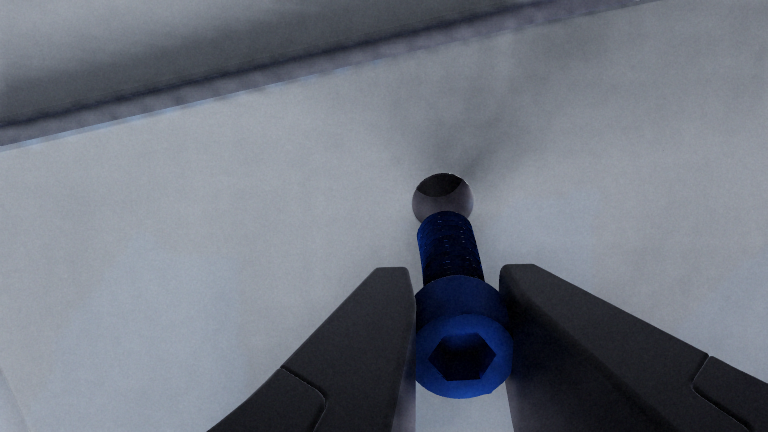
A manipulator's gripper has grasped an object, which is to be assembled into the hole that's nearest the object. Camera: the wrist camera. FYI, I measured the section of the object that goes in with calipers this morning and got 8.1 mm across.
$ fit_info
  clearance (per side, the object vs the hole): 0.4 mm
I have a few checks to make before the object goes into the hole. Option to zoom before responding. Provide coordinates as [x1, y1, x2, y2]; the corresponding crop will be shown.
[320, 70, 580, 330]
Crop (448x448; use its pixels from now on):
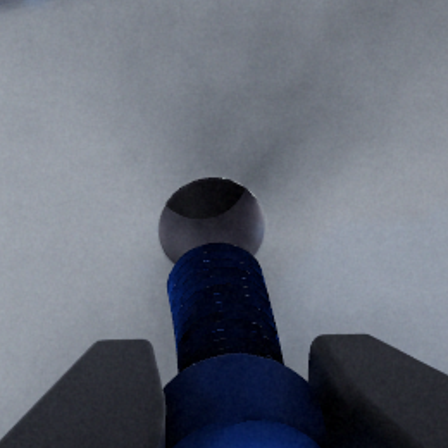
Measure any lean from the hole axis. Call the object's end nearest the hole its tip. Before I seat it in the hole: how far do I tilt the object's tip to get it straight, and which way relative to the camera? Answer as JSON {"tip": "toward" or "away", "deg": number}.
{"tip": "away", "deg": 7}
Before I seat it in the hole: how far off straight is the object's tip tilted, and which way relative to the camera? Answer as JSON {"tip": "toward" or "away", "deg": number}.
{"tip": "toward", "deg": 7}
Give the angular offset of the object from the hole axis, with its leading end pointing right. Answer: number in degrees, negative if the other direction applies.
1
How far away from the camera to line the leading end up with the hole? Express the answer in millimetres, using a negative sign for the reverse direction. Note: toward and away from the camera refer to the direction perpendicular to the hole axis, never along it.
-1.5
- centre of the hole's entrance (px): [211, 228]
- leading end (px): [215, 281]
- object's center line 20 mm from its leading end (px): [235, 423]
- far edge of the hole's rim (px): [221, 275]
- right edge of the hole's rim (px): [263, 218]
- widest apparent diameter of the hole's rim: 105 px
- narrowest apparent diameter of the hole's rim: 97 px
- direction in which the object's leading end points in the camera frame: [-0.01, -0.48, 0.88]
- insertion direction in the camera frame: [-0.01, -0.38, 0.93]
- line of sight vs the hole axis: 22°
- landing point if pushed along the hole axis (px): [208, 246]
